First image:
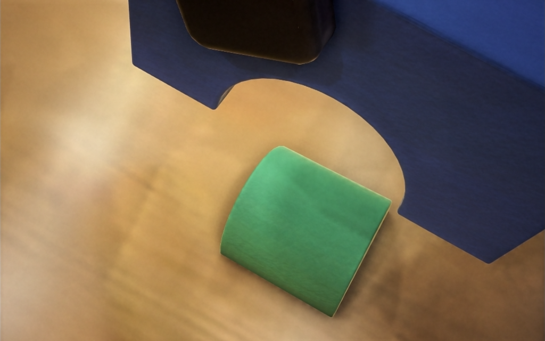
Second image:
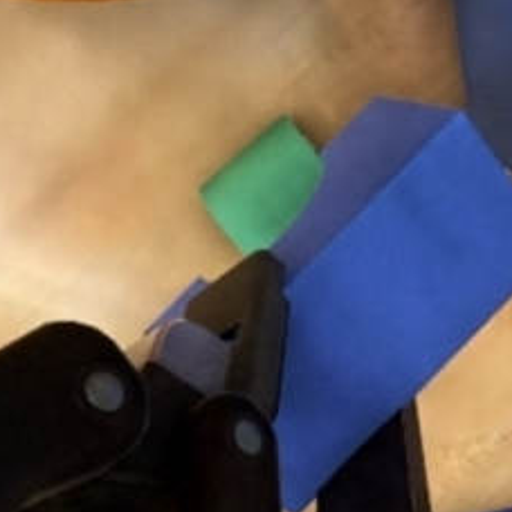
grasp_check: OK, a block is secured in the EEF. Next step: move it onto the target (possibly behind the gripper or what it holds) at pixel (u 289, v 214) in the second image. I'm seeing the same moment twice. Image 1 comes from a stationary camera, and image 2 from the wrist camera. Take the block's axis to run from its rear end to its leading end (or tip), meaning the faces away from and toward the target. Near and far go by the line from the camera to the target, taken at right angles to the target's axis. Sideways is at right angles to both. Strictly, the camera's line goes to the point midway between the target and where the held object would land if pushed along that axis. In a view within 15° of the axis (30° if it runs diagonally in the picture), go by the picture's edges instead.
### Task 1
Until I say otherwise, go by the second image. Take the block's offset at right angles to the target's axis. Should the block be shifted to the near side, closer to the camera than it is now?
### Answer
No
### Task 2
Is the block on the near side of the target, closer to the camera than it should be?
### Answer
Yes
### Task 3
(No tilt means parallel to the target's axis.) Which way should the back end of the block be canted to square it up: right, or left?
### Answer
It should be canted left.
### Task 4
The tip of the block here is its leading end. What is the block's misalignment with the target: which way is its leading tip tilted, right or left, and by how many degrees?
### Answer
Left, 7.8 degrees
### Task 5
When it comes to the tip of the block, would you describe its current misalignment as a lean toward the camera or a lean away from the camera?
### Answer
Away
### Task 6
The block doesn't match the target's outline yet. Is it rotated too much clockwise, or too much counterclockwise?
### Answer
It's rotated too much counterclockwise.
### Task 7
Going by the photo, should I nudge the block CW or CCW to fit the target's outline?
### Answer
Nudge it 1.7° CW.
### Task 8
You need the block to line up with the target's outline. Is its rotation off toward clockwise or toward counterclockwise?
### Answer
It's off toward counterclockwise.
